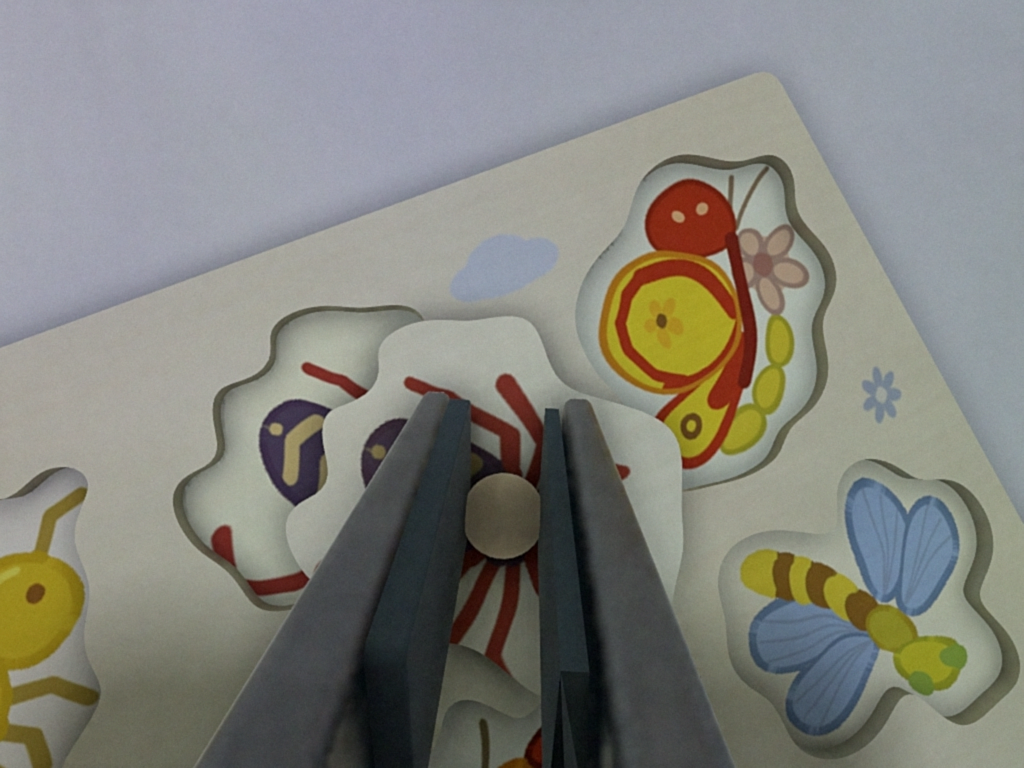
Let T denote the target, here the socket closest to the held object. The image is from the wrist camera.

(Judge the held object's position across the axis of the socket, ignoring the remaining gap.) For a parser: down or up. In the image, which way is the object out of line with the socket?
down
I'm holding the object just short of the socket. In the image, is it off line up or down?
down
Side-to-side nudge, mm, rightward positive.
-20 mm
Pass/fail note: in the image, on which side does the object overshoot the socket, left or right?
Right
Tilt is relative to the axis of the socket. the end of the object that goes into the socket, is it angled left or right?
right
